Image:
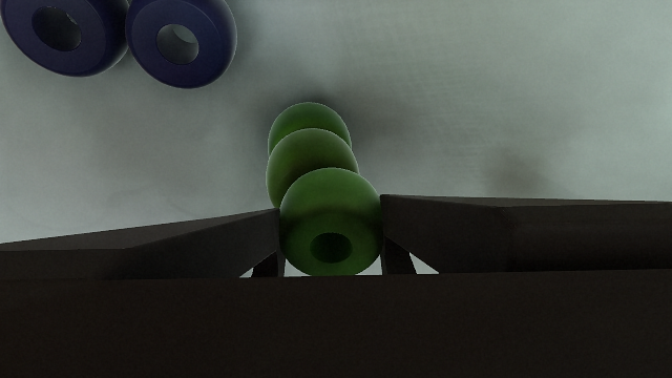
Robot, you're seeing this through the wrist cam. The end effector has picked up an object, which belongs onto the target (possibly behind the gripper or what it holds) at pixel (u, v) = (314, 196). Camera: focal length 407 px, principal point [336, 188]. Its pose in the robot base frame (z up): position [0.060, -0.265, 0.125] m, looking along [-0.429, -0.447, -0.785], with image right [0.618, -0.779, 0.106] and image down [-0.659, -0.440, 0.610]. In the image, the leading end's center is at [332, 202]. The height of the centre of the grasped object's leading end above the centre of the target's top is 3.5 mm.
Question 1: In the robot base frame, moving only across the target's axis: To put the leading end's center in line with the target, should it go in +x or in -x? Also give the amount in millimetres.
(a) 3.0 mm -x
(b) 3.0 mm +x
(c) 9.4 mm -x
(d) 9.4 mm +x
a
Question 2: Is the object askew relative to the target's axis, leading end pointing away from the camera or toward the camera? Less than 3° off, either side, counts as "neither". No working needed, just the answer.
neither
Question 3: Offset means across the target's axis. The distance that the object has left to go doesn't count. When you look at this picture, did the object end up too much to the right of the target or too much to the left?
right
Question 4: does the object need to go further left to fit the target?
yes
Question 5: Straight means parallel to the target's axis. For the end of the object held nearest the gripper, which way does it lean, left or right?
left
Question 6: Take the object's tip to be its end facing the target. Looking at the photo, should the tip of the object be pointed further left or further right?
It should be pointed further left.
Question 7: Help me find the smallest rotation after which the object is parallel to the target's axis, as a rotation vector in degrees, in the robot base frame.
[6, 3, 0]
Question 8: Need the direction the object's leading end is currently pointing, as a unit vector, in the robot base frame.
[0.05, -0.10, -0.99]
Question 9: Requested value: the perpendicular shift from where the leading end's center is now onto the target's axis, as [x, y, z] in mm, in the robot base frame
[-3.0, 3.6, 0.0]
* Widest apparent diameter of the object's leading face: 90 px
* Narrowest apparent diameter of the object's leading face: 70 px
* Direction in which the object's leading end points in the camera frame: [0.01, -0.60, 0.80]
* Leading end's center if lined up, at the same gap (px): [315, 203]
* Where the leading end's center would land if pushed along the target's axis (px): [330, 194]
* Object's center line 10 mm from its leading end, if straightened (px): [335, 226]
